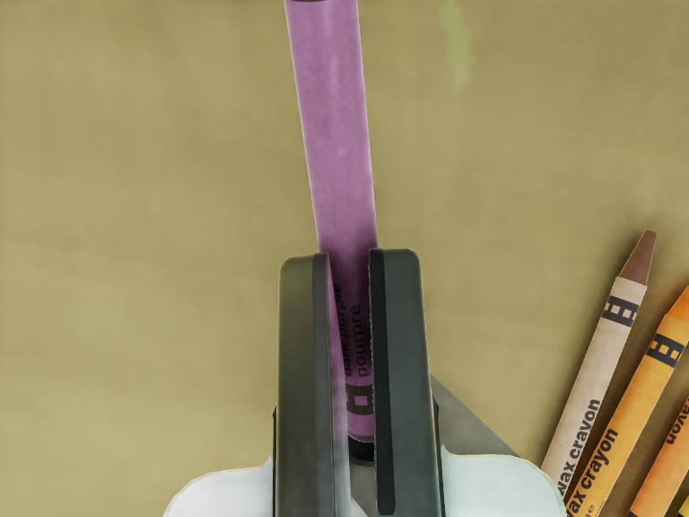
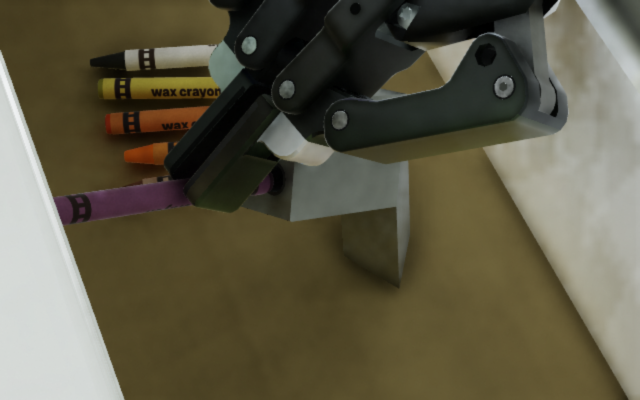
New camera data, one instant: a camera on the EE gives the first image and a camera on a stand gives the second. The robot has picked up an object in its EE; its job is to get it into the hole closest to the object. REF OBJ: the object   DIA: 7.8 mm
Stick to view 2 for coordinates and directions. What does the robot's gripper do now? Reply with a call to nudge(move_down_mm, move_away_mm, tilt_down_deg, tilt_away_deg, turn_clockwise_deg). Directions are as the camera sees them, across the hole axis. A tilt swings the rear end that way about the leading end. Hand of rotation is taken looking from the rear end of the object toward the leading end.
nudge(-0.4, -0.2, -1, 0, 0)
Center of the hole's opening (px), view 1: (370, 439)
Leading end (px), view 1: (368, 425)
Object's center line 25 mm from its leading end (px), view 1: (354, 302)
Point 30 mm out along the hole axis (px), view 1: (357, 293)
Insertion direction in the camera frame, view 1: [0.08, 0.80, 0.59]
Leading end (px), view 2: (266, 180)
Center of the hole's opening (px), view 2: (273, 178)
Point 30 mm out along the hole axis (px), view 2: (197, 186)
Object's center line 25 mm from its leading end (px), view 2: (202, 189)
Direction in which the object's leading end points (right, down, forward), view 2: [0.70, -0.12, 0.70]
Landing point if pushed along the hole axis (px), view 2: (272, 179)
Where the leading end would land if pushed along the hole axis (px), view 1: (369, 437)
